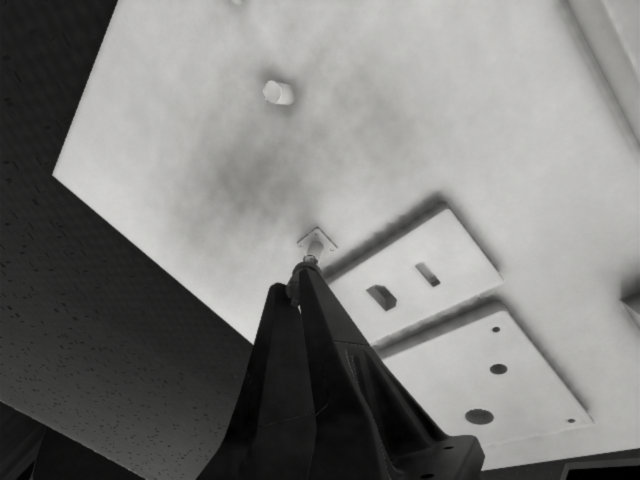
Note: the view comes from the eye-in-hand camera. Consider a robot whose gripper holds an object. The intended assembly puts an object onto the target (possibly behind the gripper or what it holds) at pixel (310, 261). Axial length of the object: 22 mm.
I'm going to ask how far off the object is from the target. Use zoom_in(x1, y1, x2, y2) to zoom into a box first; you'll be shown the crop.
zoom_in(250, 220, 350, 320)
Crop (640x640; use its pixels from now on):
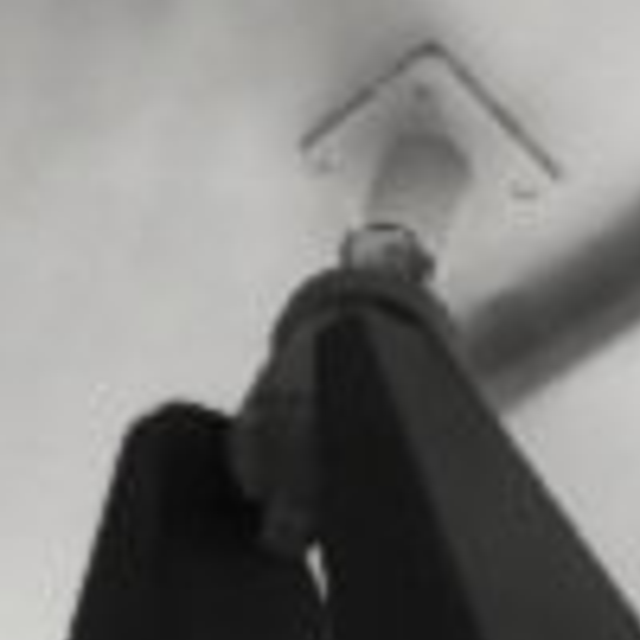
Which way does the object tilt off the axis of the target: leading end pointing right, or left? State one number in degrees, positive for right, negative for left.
1
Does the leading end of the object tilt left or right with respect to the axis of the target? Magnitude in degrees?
right, 1°
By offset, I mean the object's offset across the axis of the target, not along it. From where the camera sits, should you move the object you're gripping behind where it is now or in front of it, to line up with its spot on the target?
In front
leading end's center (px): [373, 345]
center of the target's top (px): [388, 264]
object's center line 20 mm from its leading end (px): [299, 515]
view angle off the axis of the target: 35°
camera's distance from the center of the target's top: 13.0 cm
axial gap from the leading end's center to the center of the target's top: 8 mm
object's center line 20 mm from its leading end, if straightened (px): [302, 518]
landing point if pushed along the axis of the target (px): [396, 286]
